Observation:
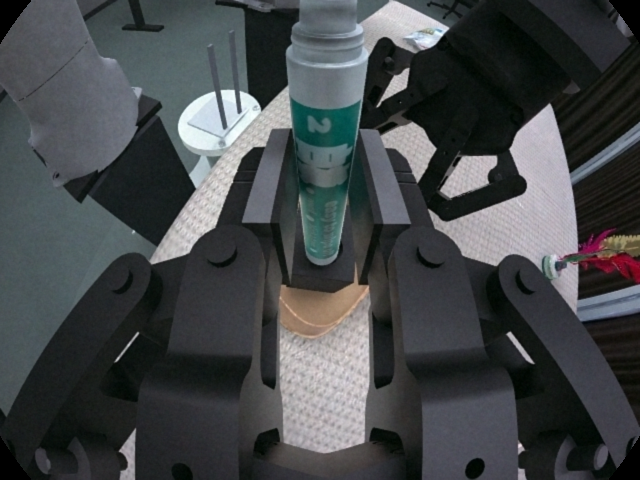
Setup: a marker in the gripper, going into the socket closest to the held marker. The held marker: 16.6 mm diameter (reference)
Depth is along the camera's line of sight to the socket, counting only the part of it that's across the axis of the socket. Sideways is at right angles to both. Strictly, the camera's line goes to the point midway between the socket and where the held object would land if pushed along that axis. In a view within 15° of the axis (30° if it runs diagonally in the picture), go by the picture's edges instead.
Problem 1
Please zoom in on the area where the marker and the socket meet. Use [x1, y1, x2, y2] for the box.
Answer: [280, 170, 390, 280]
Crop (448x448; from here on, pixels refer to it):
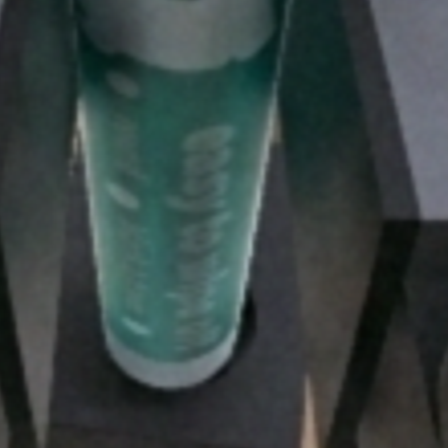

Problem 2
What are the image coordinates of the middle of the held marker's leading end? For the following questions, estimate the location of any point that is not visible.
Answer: (170,327)

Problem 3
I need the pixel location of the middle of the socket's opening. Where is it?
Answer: (189,316)

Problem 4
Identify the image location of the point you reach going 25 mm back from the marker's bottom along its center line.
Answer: (173,238)

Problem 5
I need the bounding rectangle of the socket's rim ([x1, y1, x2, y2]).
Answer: [121, 251, 256, 383]

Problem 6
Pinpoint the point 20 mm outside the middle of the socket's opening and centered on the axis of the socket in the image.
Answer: (220,268)

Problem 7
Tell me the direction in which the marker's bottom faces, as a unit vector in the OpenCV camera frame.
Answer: [0.00, 0.41, 0.91]

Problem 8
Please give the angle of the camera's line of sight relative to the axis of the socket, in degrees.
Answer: 19

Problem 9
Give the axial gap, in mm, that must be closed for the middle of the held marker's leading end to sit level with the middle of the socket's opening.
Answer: 5 mm

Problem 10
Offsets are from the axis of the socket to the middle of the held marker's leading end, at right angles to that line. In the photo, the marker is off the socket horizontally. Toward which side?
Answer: The left side

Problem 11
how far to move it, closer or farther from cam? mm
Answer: farther, 4 mm

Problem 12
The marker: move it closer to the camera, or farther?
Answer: Farther

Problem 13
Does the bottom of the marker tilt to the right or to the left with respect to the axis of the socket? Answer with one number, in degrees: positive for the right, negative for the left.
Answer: 10
